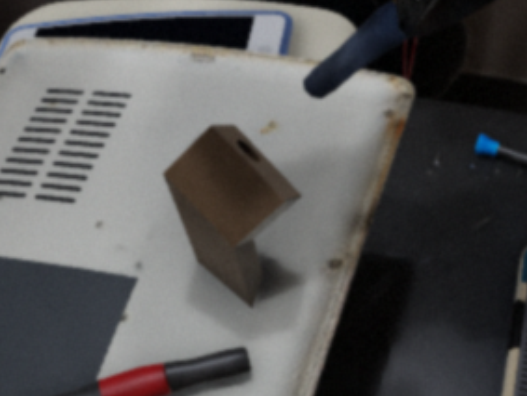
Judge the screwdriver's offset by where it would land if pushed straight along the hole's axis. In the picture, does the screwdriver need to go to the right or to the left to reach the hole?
It needs to go to the right.
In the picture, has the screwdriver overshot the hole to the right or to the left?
It has overshot to the left.
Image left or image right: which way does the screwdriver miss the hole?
Image left
